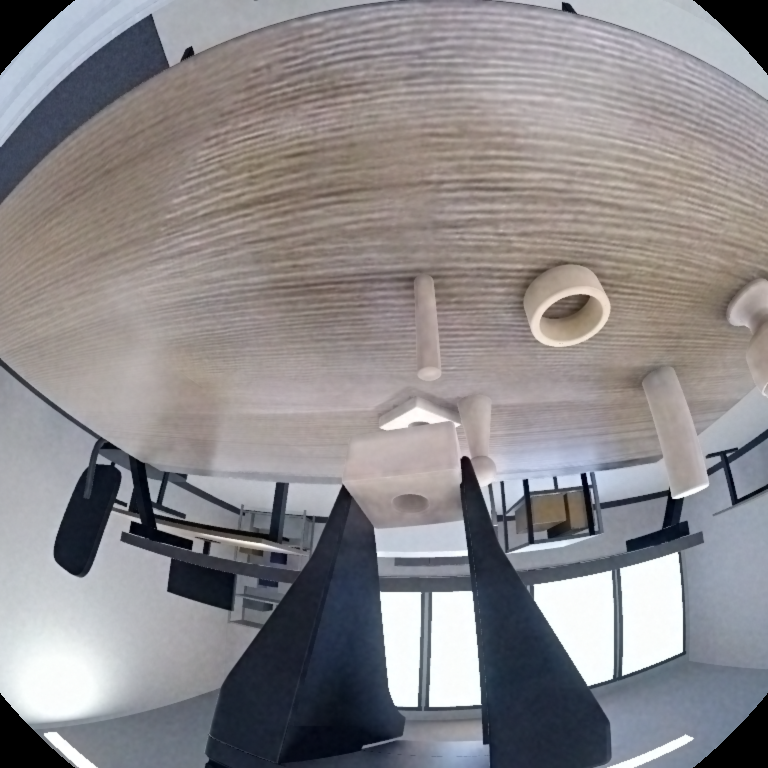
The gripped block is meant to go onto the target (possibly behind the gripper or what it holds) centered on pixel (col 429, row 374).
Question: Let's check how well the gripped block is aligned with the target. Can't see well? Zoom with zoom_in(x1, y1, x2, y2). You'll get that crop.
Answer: zoom_in(310, 280, 540, 510)
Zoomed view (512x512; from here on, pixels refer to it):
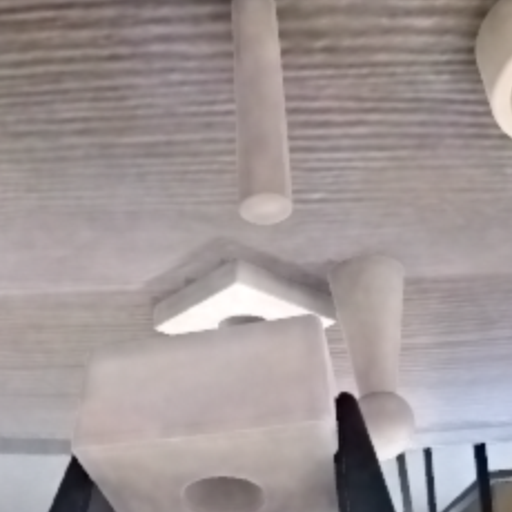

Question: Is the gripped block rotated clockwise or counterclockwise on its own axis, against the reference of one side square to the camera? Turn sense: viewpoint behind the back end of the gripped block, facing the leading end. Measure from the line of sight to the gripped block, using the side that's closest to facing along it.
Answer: Counterclockwise

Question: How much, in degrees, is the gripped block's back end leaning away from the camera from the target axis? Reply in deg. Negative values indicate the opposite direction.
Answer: -17.7

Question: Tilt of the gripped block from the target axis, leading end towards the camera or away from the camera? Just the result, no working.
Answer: Away

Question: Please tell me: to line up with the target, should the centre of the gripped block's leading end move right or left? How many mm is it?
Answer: Right, 6.3 mm

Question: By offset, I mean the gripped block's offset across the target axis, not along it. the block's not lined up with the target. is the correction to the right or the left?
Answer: to the right

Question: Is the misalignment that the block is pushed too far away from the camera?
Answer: No

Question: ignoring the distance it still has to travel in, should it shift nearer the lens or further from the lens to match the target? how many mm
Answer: further from the lens, 2.9 mm
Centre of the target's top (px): (265,210)
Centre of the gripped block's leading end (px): (225,398)
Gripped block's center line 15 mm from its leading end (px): (223,494)
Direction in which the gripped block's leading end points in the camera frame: [0.07, -0.64, 0.76]
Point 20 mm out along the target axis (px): (270,325)
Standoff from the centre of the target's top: 32.1 mm
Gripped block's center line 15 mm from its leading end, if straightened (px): (225,507)
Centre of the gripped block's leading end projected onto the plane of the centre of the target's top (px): (224,201)
